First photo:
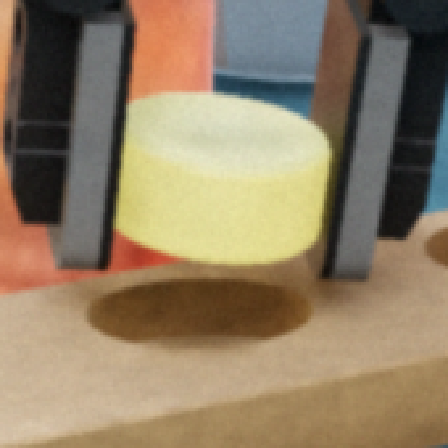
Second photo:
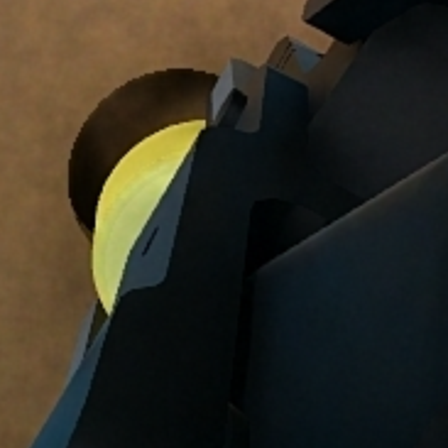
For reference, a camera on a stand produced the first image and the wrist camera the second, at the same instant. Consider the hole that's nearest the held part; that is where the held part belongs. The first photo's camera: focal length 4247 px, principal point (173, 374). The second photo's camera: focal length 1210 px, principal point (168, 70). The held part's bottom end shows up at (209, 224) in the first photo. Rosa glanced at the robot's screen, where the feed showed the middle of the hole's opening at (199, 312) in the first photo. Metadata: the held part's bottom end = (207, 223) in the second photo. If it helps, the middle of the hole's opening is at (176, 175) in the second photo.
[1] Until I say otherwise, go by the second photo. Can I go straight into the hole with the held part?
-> Not yet. Tilt the held part's rear end 9° right and 4° up in the image, pivoting on its leading end. Shift the held part 2 mm left and 3 mm up in the image. Then guide it straight in.
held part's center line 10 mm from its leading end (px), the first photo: (219, 155)
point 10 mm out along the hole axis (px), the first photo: (197, 240)
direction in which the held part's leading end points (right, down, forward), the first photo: [-0.13, 0.91, 0.40]
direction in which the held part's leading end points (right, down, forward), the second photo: [-0.02, -0.25, 0.97]
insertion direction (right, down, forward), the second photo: [-0.18, -0.19, 0.97]
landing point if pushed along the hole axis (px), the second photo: (190, 198)
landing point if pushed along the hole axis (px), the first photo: (211, 303)
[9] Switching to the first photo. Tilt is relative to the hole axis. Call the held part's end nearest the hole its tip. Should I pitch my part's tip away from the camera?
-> No.
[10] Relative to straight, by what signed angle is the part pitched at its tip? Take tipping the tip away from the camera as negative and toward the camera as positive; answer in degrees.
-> -5°
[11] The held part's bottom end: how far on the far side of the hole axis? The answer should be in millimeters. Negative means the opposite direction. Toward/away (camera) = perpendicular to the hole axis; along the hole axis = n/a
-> 4
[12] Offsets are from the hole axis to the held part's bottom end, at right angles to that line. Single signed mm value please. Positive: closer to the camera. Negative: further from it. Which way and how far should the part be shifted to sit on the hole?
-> 4
